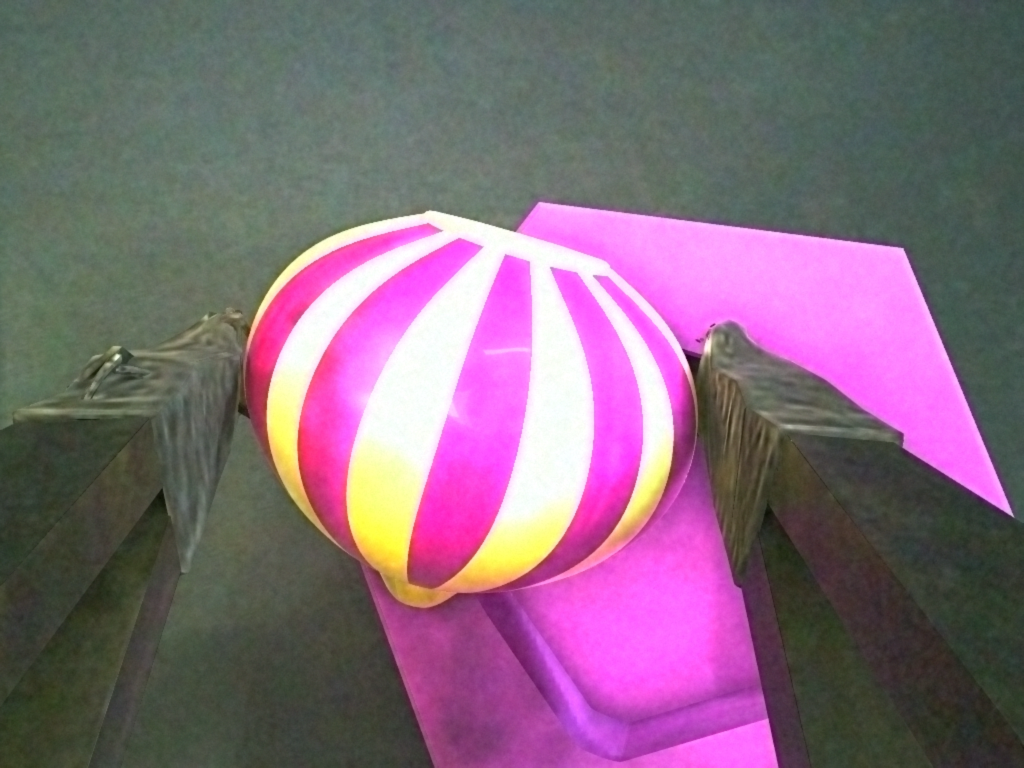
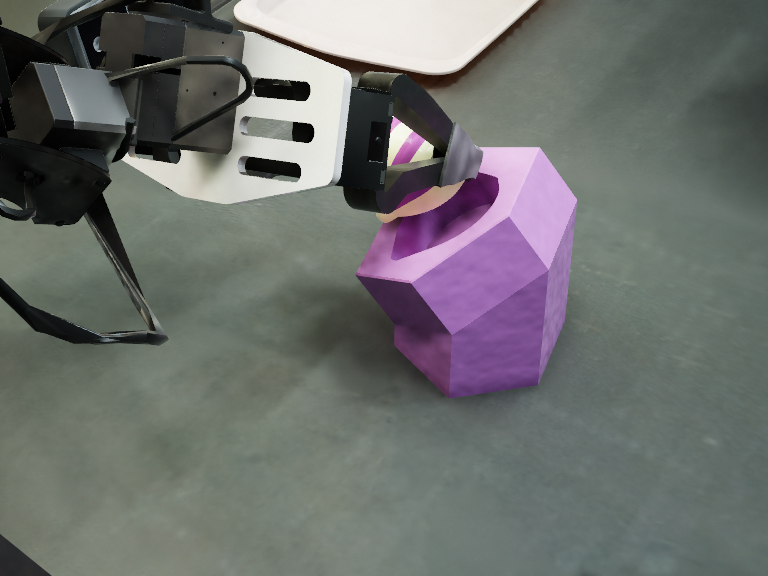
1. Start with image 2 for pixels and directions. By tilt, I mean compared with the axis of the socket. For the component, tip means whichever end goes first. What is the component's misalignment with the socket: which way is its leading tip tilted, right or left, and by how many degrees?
Right, 8 degrees
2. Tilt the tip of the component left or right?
Left
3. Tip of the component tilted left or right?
Right
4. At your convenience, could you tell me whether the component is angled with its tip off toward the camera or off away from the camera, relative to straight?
Away
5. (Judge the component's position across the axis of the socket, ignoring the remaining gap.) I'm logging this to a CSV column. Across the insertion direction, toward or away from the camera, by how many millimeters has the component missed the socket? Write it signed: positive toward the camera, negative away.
-30
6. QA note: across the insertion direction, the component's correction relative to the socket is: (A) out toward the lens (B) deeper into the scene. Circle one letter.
A
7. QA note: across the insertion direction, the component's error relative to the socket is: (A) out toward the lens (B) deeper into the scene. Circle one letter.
B
